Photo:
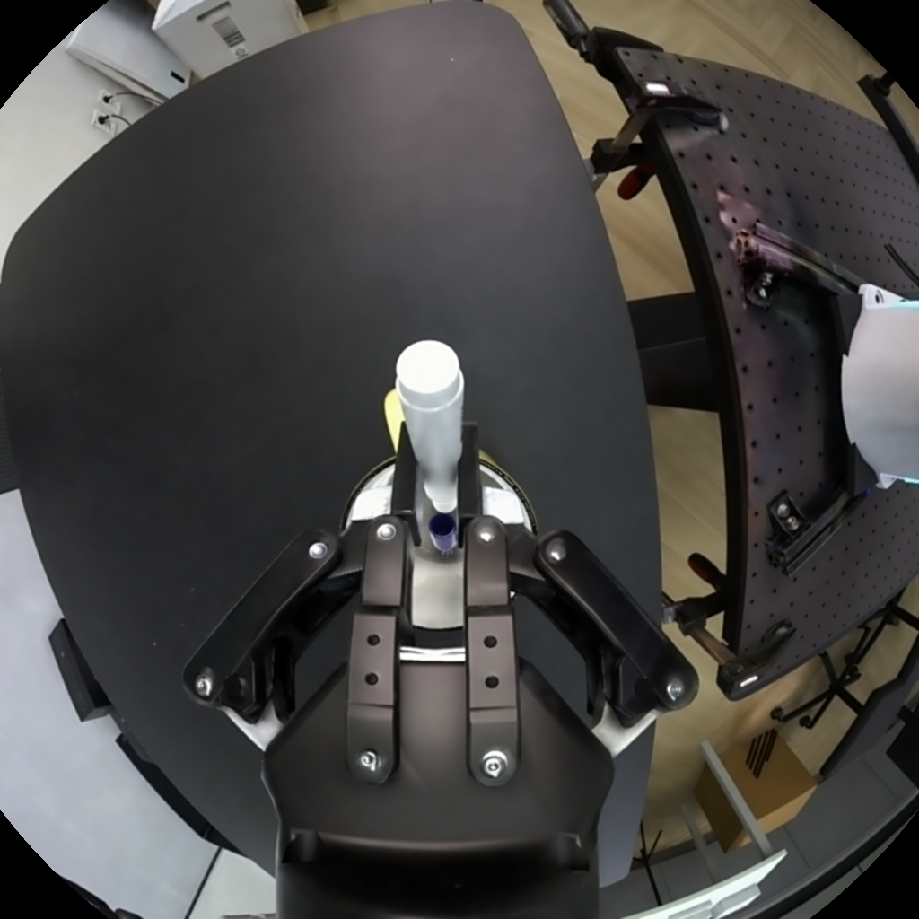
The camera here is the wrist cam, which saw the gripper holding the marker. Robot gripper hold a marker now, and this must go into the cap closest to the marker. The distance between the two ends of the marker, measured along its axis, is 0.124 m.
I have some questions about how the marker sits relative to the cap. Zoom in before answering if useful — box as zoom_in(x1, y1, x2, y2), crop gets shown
zoom_in(380, 440, 500, 560)
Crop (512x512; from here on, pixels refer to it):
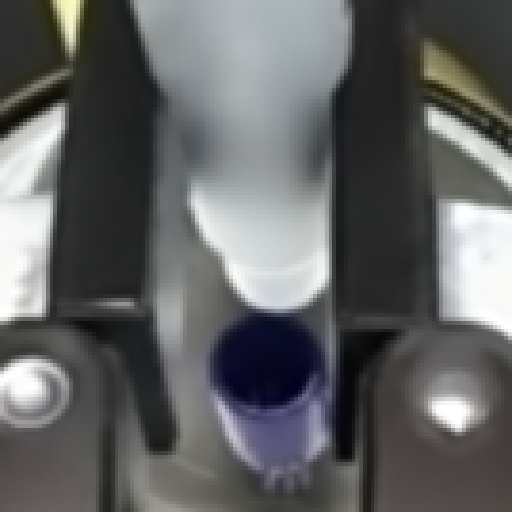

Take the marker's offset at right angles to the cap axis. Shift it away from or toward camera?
Away

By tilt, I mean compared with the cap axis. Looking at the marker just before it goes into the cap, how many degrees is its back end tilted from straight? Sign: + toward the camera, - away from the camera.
+11°

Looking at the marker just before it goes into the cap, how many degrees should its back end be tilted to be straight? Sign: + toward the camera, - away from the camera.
-11°

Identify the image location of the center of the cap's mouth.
(266, 365)

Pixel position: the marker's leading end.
(278, 261)

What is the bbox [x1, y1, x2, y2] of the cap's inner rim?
[218, 321, 314, 411]

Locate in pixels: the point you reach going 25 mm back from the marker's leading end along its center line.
(270, 207)

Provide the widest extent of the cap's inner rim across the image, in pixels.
97

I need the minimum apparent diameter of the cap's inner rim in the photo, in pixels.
90

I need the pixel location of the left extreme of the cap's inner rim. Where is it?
(218, 373)

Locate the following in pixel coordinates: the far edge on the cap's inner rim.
(258, 321)

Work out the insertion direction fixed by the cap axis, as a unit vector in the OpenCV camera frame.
[0.03, 0.50, 0.87]

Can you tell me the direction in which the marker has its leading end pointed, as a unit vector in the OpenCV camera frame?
[-0.01, 0.32, 0.95]

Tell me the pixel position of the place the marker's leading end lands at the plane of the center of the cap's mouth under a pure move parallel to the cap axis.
(295, 374)

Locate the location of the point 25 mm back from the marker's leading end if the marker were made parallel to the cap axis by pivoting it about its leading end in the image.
(263, 162)
